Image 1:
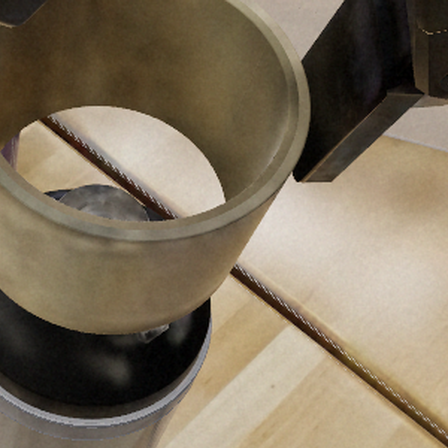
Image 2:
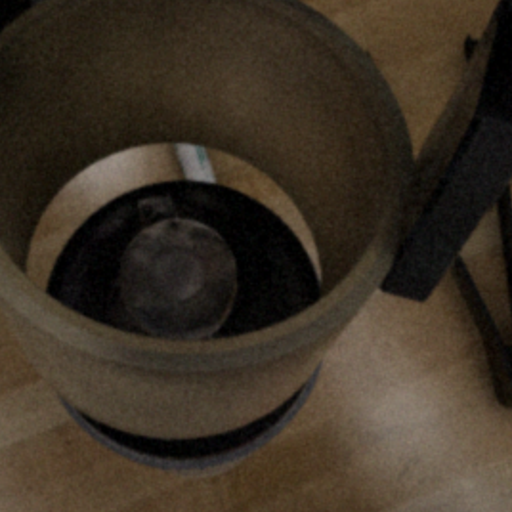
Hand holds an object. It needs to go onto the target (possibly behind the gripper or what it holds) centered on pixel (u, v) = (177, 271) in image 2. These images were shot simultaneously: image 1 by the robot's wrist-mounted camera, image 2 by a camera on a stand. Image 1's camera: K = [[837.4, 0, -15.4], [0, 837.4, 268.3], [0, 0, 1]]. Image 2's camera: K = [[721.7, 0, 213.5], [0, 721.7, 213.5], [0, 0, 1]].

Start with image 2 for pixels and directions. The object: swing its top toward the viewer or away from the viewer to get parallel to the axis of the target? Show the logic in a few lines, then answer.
If it were straight, the object would be seen about 17° from end-on
It's seen about 22° from end-on
Its top leans 22 - 17 = 5° away from the viewer, so its leading end points toward the viewer
=> Toward

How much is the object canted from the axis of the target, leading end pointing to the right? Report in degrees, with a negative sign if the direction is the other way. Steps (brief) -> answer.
Leading end at (176, 268)
30 mm back along its center line: (182, 194)
If it were straight, that would be at (166, 212)
The difference has a component of 18.6 px to the right
At about 6.47 px/mm, that's 18.6 / 6.47 = 2.9 mm
Its top leans asin(2.9 / 30) = 6° that way, so its leading end points to the left
=> -6
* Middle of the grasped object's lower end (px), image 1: (103, 206)
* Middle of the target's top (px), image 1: (101, 220)
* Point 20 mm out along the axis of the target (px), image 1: (114, 167)
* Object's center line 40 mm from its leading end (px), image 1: (126, 103)
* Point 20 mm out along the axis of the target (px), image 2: (172, 239)
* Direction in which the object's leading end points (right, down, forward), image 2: [-0.08, 0.45, 0.89]
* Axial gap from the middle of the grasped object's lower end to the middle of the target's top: 4.8 mm
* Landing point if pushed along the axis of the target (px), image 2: (177, 274)
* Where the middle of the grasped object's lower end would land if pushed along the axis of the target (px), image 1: (100, 218)
